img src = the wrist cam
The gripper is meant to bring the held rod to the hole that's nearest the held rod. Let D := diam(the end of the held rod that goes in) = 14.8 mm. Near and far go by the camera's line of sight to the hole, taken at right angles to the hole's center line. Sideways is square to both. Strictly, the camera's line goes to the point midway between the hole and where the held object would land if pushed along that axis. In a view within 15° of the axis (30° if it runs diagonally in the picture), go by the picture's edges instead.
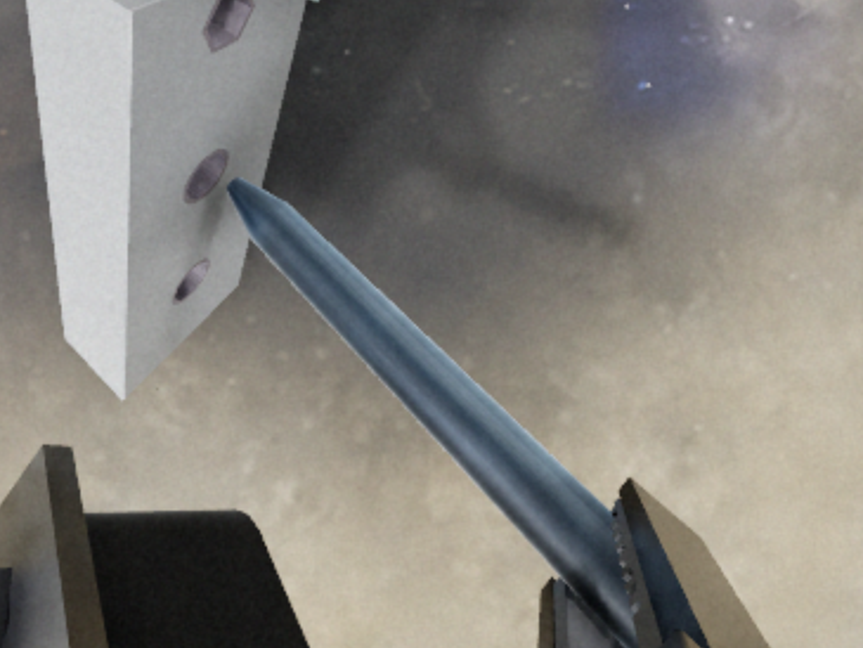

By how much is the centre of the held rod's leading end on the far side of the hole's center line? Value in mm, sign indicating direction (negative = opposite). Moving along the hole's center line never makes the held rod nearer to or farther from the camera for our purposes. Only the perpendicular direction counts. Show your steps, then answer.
Leading end at [233, 184], hole at [206, 176]
Gap along the axis ≈ 5.3 mm
Pushed straight in, it lands at [220, 174]
Its miss has a component of 10.2 px to the far side
Scale that way ≈ 1.27 px/mm
Offset = 10.2 / 1.27 = 8.0 mm
=> 8.0
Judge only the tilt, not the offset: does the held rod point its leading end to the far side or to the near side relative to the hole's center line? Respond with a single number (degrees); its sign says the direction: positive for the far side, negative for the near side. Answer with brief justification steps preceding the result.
If it were straight, the held rod would be seen about 69° from end-on
It's seen about 54° from end-on
Its tail end leans 69 - 54 = 15° to the near side, so its leading end points to the far side
=> 15
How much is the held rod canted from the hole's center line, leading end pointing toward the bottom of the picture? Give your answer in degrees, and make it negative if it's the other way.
-7
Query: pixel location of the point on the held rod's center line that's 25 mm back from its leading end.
[282, 234]
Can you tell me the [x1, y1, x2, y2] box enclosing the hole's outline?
[187, 153, 224, 199]
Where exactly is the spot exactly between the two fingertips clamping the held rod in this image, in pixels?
[618, 568]
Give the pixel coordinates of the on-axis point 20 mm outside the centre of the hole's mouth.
[256, 214]
